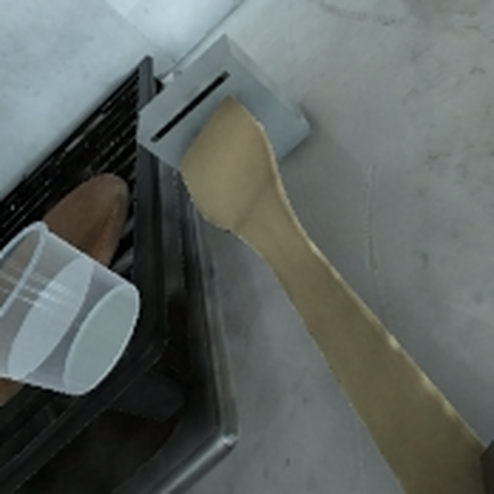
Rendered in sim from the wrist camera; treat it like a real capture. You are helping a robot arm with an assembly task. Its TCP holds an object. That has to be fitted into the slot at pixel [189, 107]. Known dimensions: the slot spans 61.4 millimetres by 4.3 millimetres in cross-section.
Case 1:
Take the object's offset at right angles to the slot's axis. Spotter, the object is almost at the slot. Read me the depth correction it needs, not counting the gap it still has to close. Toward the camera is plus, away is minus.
+13.6 mm
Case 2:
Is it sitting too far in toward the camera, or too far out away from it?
Too far out away from it
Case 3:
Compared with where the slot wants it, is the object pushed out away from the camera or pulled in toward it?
Pushed out
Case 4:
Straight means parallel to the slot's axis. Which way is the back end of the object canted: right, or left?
It's canted right.
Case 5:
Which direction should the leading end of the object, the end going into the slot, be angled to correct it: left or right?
right
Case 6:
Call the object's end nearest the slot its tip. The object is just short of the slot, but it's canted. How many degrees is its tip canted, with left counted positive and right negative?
+13°
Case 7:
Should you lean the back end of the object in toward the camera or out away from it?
away
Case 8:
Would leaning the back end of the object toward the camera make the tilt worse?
Yes
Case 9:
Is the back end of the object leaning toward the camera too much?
Yes
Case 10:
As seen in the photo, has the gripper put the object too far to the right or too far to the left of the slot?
It has put it too far to the right.
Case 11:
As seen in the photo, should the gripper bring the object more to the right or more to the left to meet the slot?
It should bring it more to the left.
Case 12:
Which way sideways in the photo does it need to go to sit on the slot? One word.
left
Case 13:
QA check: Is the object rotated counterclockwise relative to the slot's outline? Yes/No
Yes
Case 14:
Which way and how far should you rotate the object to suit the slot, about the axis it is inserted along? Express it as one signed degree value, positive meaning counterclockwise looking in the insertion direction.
-9°
